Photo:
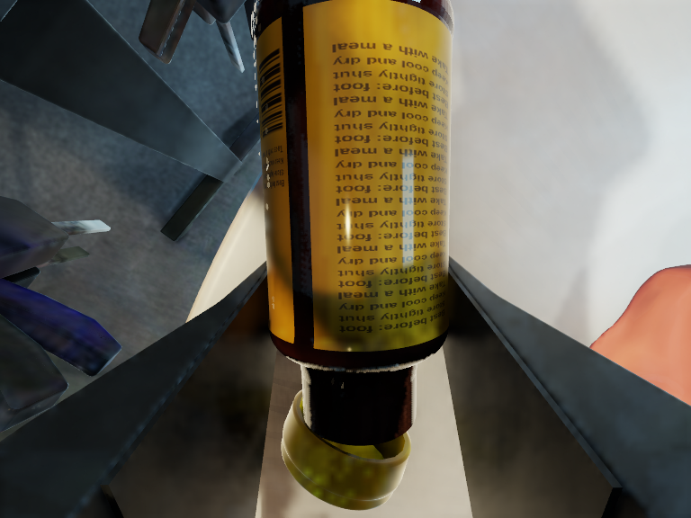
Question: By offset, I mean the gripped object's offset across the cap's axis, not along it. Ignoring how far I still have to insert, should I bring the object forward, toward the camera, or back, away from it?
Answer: I should bring it back.
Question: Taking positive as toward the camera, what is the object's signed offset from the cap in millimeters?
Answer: +9.4 mm
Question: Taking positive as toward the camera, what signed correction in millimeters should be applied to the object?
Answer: -9.4 mm
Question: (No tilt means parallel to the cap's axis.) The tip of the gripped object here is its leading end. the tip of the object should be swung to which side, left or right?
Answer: left
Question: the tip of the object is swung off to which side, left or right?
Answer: right
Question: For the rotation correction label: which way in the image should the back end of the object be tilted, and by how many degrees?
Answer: Right, 19°
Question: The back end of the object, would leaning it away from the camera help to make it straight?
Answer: Yes
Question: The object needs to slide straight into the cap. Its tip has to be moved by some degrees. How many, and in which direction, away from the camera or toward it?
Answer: 8 degrees, toward the camera.
